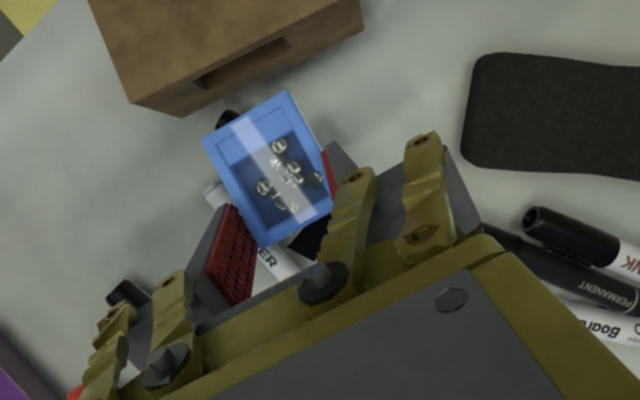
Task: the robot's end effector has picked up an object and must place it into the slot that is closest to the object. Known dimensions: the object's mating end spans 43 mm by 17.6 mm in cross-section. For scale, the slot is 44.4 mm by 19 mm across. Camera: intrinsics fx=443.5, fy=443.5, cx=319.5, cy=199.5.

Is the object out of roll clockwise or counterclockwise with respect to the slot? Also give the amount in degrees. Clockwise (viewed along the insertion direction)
3 degrees clockwise
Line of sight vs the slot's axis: 70 degrees
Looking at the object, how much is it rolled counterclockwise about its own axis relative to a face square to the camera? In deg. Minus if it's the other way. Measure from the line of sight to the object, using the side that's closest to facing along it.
9
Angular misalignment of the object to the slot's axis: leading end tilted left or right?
Left
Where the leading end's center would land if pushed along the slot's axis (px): [227, 70]
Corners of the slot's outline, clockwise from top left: [189, 81], [282, 35], [292, 49], [207, 90]
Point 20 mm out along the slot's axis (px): [260, 106]
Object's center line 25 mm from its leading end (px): [274, 167]
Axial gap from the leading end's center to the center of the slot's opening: 22.1 mm
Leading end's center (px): [246, 117]
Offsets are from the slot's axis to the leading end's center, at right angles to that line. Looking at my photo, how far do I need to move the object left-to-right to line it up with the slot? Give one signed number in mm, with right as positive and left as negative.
+7.0 mm
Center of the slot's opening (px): [242, 64]
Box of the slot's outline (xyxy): [189, 35, 292, 90]
